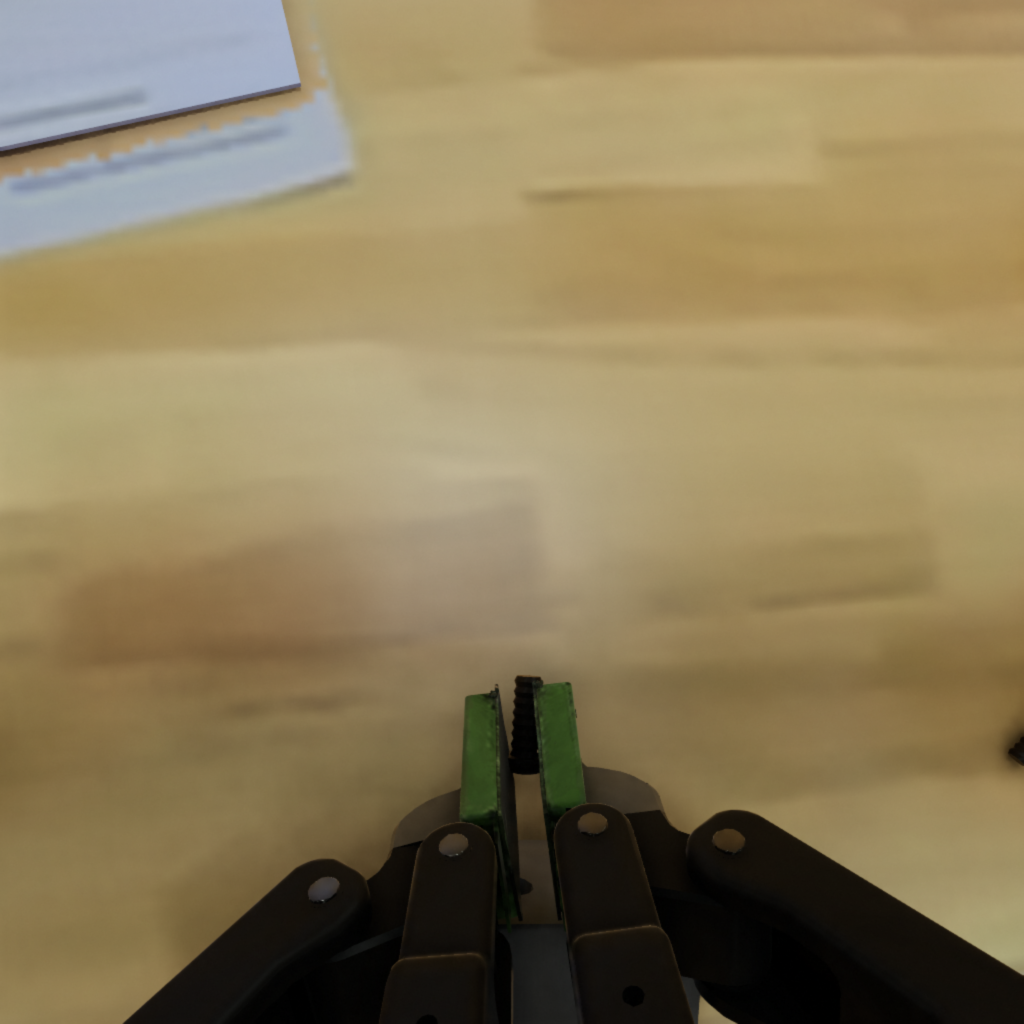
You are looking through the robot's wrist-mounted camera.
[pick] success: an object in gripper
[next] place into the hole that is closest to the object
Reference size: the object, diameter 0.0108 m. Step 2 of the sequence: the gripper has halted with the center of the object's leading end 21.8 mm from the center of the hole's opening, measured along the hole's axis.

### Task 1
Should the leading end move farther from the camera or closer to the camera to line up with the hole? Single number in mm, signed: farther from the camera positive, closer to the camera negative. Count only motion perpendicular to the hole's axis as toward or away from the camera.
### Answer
0
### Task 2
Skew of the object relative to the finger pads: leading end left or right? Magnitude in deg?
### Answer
10 degrees left
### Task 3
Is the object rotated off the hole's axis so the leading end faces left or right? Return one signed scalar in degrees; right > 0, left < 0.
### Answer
+3
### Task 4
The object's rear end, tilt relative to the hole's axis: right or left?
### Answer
left
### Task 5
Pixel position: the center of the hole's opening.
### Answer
(501, 883)
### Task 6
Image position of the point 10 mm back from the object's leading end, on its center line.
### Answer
(526, 722)
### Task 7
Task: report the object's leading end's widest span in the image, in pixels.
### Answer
45
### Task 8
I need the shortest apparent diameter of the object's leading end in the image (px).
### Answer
9
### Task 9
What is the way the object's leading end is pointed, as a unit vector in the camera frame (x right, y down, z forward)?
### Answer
[-0.06, 0.99, -0.14]
